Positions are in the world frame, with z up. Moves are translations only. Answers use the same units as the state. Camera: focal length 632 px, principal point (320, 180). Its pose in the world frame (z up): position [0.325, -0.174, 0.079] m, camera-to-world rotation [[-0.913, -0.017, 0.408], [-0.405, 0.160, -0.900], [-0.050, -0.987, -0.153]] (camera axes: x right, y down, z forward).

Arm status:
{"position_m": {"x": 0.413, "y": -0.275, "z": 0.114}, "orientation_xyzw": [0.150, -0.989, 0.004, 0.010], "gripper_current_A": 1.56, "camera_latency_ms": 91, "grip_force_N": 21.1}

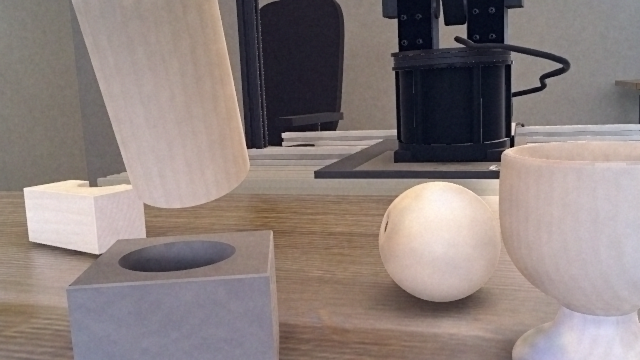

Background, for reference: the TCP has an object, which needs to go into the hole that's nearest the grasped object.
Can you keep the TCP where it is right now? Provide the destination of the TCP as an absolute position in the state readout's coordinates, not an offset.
{"x": 0.413, "y": -0.275, "z": 0.114}

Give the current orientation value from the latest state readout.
[0.150, -0.989, 0.004, 0.010]
